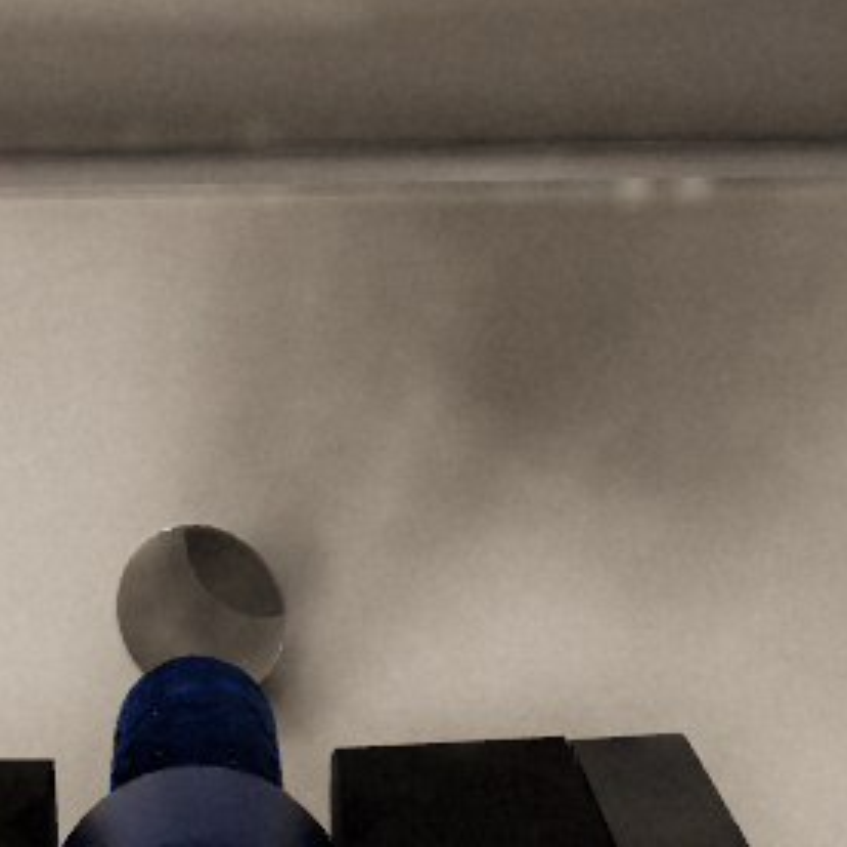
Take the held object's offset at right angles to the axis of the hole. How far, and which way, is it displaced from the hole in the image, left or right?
1 mm right
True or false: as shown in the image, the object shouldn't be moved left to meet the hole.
False
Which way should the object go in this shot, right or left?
It should go left.
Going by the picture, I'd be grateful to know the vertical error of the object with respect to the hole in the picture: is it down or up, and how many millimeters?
Down, 5 mm
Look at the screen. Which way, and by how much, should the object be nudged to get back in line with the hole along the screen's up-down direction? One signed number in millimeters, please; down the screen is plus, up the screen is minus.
-5 mm
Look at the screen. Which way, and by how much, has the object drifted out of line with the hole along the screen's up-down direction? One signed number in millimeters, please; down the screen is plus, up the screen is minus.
+5 mm
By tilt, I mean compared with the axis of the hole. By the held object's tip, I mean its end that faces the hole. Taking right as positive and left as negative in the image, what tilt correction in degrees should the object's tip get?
15°
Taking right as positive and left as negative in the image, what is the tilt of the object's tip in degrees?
-15°
